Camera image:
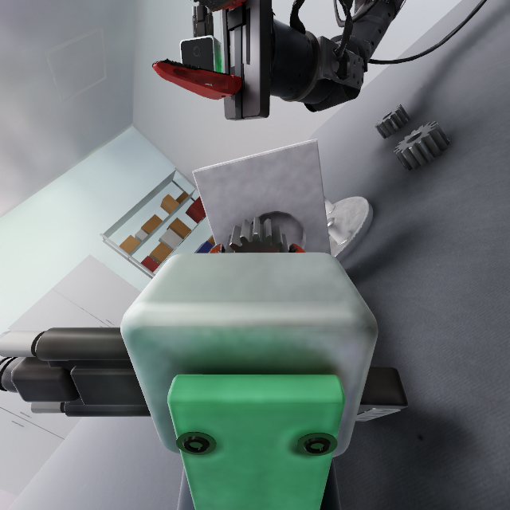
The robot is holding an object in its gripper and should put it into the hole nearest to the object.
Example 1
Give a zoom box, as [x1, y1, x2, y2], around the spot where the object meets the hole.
[210, 170, 360, 320]
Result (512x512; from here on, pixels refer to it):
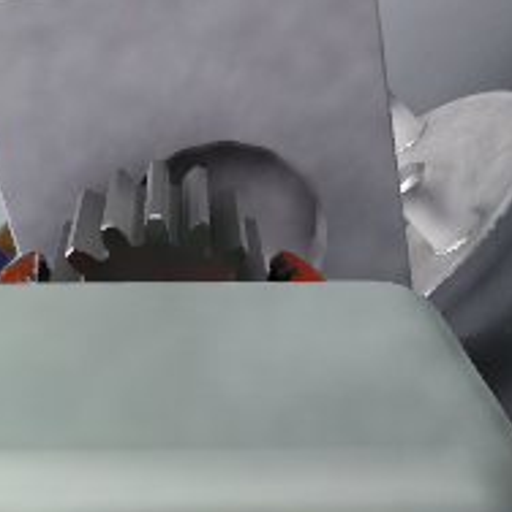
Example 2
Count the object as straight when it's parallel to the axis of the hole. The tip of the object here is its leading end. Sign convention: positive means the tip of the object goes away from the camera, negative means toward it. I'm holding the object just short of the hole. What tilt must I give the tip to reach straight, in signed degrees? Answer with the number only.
8
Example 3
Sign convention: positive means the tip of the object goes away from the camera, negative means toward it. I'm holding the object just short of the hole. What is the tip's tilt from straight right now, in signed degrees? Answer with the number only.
-8
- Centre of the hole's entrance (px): (223, 241)
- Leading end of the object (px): (160, 251)
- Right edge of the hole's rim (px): (327, 240)
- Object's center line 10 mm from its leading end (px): (159, 275)
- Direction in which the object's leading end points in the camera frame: [0.02, -0.53, 0.85]
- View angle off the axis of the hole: 21°
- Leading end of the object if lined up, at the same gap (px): (225, 255)
